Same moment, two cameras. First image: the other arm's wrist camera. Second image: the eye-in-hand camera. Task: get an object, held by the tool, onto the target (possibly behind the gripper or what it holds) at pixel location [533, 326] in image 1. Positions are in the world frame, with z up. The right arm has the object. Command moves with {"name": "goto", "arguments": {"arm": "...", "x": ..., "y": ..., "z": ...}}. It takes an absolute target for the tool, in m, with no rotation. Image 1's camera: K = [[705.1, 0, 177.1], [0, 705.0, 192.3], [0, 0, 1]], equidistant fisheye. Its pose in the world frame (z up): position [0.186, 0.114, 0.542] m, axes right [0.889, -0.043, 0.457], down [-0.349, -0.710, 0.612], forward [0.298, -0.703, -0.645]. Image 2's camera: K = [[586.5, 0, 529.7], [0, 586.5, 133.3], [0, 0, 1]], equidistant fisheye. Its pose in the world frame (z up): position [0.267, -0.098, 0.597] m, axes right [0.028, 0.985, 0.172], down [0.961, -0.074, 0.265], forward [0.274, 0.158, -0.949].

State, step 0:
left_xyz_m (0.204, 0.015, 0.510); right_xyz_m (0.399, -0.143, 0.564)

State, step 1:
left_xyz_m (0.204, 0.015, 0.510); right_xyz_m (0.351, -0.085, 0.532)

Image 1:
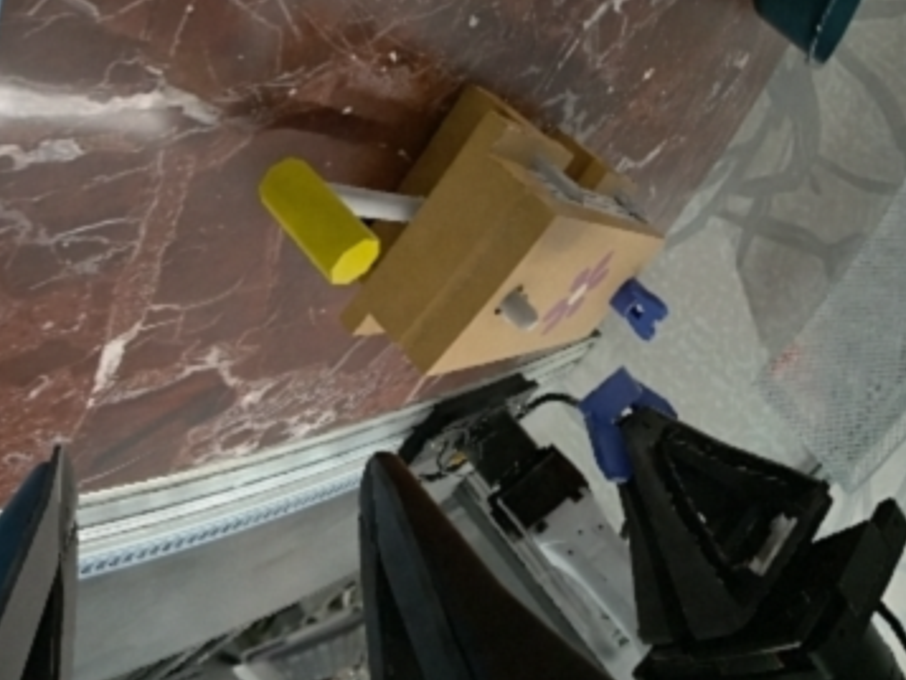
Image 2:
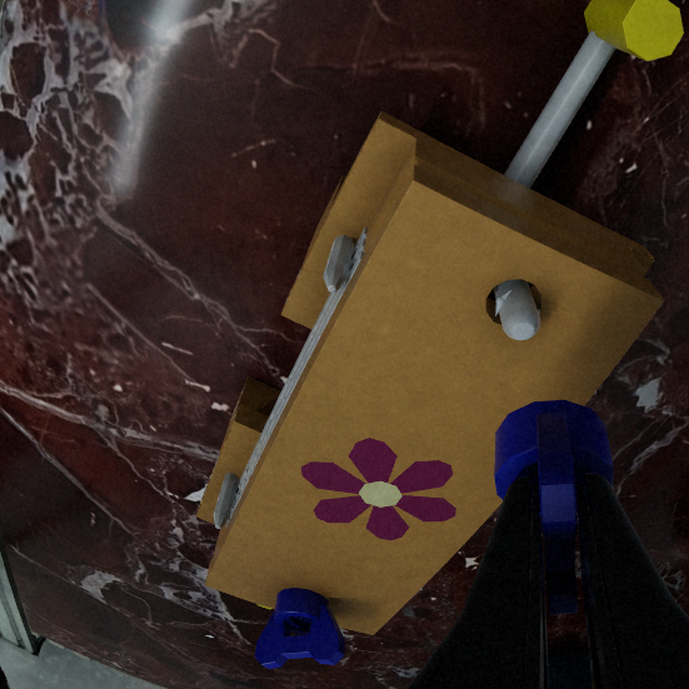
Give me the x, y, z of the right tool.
(0.351, -0.085, 0.532)

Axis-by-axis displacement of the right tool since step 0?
(-0.048, 0.058, -0.032)
